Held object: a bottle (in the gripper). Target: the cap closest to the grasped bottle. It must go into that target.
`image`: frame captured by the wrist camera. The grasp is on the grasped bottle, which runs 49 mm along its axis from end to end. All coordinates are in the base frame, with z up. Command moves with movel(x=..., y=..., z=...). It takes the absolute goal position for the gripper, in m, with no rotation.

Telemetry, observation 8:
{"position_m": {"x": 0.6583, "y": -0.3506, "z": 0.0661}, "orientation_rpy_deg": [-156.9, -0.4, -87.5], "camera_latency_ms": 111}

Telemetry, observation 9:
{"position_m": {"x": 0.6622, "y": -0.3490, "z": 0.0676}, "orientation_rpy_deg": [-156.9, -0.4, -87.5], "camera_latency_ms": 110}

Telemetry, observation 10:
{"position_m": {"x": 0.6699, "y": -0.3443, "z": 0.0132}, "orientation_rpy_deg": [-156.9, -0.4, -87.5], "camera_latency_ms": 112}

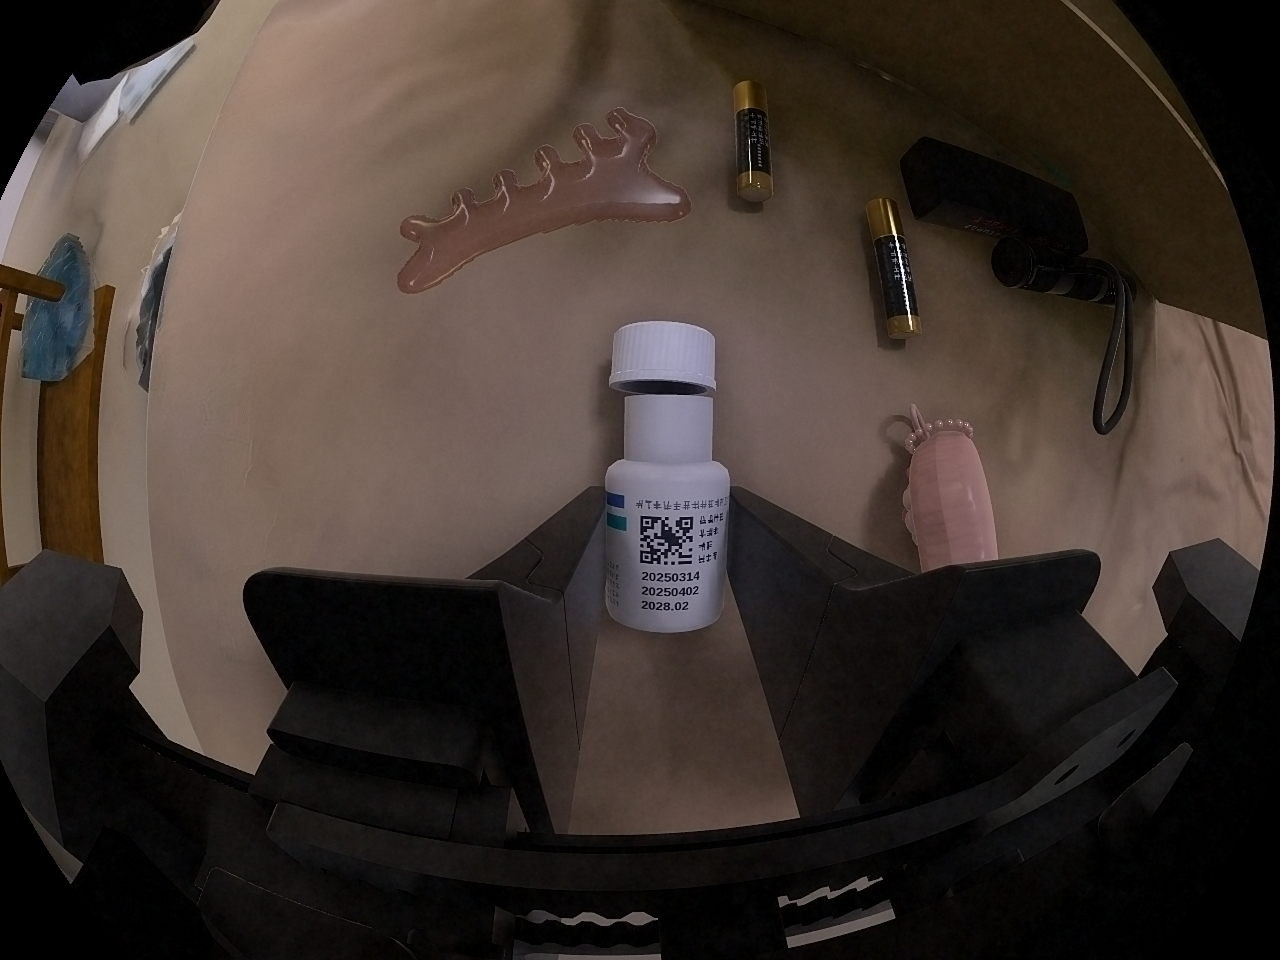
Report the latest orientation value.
[-156.9, -0.4, -87.5]
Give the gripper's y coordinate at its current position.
-0.3443 m
